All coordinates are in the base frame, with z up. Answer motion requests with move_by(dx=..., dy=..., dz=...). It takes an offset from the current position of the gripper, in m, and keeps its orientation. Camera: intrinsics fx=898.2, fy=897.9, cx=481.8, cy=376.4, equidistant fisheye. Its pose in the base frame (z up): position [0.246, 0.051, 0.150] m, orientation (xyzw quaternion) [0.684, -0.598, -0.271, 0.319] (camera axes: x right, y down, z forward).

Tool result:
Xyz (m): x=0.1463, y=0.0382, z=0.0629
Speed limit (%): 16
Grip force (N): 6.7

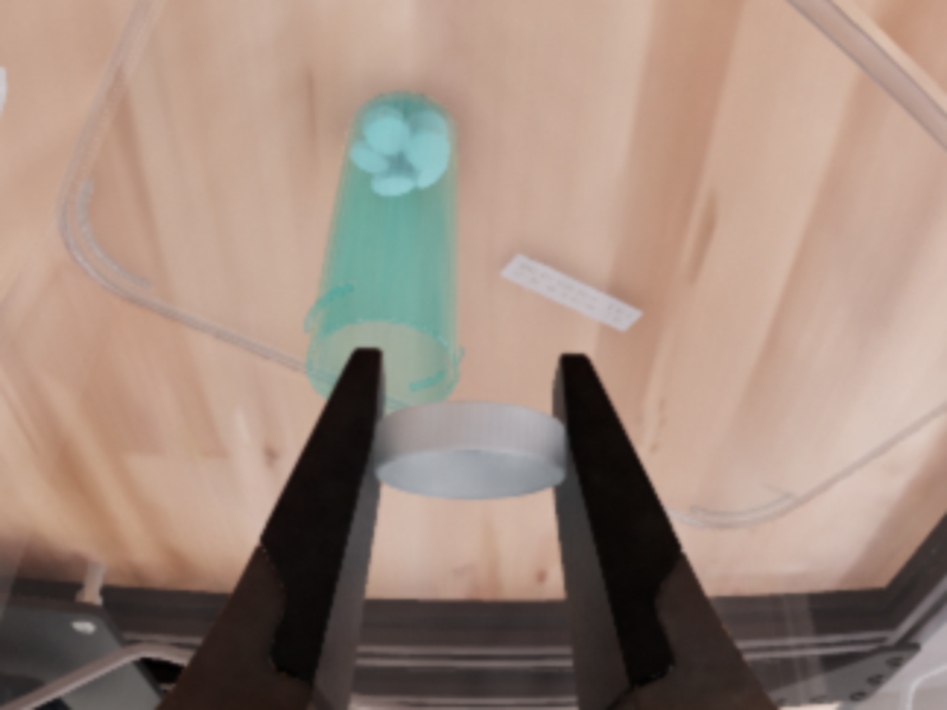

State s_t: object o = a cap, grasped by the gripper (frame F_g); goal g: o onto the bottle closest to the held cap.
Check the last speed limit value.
16%
